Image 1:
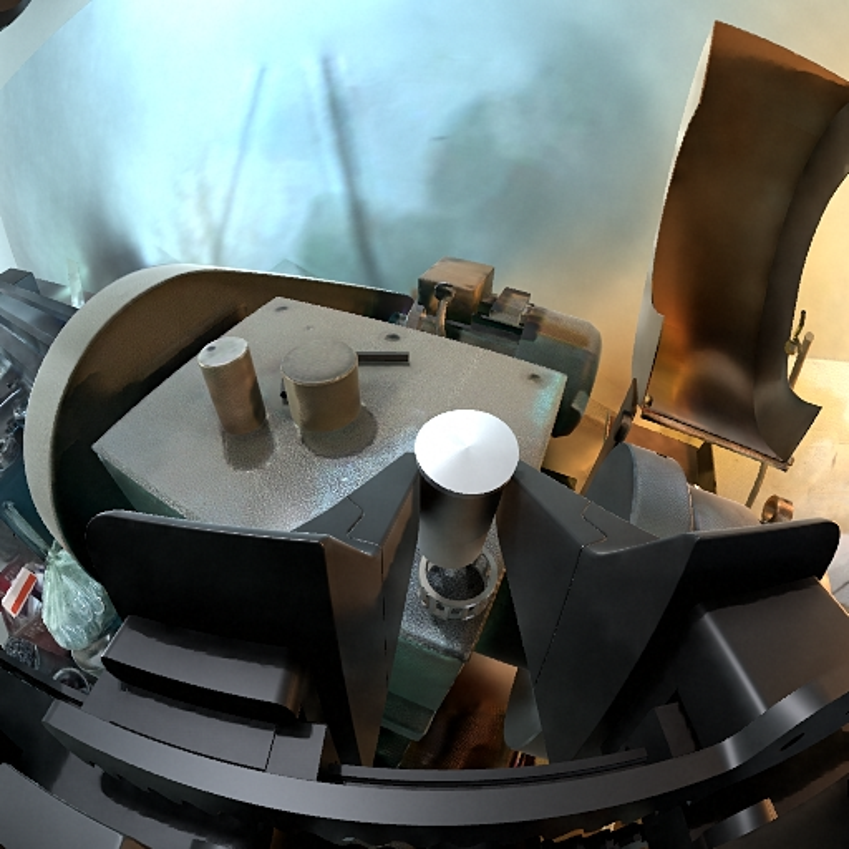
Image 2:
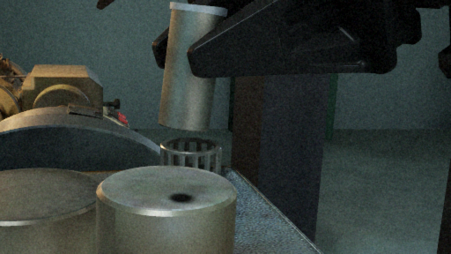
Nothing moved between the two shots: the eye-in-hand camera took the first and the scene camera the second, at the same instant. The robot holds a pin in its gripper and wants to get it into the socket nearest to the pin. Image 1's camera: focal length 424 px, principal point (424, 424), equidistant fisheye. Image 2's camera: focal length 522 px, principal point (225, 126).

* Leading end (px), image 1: (450, 538)
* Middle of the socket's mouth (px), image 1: (458, 570)
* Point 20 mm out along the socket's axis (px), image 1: (466, 538)
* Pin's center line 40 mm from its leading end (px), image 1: (464, 463)
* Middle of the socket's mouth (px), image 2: (191, 144)
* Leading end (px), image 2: (183, 126)
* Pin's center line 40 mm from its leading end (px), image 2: (197, 21)
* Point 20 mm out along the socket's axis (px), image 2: (193, 95)
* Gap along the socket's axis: 8.7 mm
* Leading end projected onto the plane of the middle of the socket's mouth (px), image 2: (182, 148)
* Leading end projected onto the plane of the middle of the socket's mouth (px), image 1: (447, 552)
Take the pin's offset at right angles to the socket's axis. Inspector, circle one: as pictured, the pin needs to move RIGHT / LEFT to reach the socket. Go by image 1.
Right
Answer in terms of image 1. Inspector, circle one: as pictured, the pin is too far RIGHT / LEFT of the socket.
Left
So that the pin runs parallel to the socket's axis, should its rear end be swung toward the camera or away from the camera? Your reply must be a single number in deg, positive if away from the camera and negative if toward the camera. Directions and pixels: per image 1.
6
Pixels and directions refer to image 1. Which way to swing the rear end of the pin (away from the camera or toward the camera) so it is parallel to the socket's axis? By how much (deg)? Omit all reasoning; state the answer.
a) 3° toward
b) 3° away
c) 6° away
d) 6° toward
c
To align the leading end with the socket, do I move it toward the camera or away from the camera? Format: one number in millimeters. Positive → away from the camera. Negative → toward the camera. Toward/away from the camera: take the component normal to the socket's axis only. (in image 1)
-5.5
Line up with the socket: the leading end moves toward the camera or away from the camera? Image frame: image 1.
Toward
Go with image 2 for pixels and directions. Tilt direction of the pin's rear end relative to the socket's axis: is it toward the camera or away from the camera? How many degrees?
Away, 3°
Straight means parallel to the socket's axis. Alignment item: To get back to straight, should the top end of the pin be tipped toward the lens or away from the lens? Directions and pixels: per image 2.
The top end should be tipped 3° toward the lens.
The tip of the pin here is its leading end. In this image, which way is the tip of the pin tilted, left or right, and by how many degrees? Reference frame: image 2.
Left, 5 degrees
